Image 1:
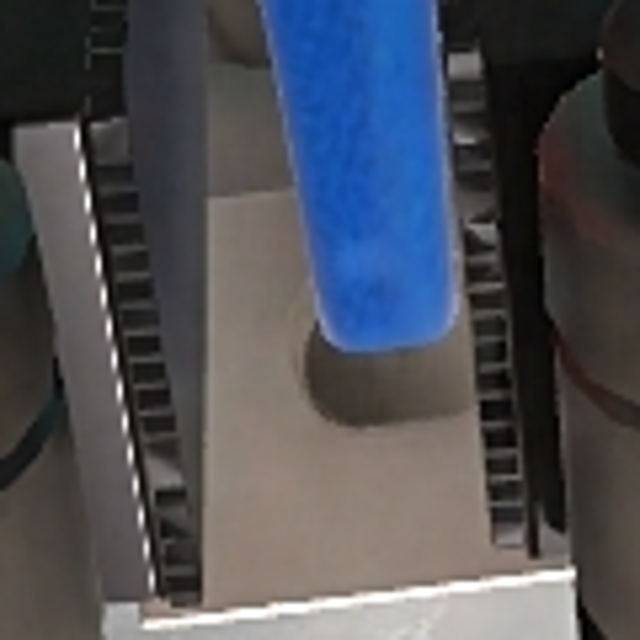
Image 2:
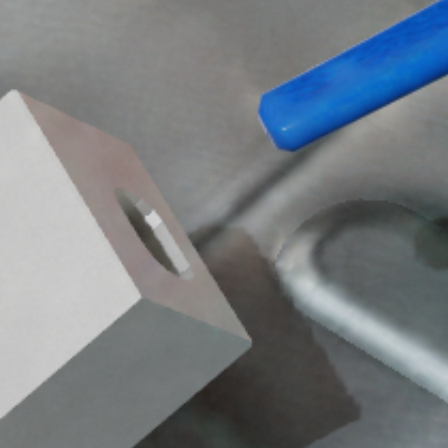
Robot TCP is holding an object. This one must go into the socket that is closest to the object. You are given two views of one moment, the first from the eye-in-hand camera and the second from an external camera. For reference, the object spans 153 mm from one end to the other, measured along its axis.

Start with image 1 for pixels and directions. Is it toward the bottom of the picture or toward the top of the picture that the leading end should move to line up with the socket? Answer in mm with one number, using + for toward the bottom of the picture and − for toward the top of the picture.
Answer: -0.7
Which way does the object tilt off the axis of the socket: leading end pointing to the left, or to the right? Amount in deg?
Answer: right, 3.1 degrees
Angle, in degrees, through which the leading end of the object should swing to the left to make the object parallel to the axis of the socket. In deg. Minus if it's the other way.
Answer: 3.1
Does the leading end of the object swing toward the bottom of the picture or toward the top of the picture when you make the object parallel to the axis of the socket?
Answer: up
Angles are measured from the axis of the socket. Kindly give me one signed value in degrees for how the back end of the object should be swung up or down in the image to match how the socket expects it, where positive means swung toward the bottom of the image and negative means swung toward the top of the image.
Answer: +25.9°
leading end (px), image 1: [389, 323]
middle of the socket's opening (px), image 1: [397, 338]
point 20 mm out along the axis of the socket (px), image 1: [393, 313]
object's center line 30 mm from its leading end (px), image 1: [352, 50]
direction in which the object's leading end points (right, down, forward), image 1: [0.10, 0.71, 0.69]
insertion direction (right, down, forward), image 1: [0.05, 0.34, 0.94]
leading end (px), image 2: [267, 129]
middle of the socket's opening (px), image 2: [153, 233]
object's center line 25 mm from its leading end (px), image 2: [432, 42]
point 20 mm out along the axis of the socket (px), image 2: [265, 137]
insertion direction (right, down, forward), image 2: [-0.75, 0.63, 0.20]
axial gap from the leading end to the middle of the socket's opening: 21.0 mm
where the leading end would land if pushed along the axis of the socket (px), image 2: [149, 230]
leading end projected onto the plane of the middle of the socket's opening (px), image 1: [394, 349]
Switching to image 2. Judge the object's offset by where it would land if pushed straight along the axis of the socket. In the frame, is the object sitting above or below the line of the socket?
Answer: Above
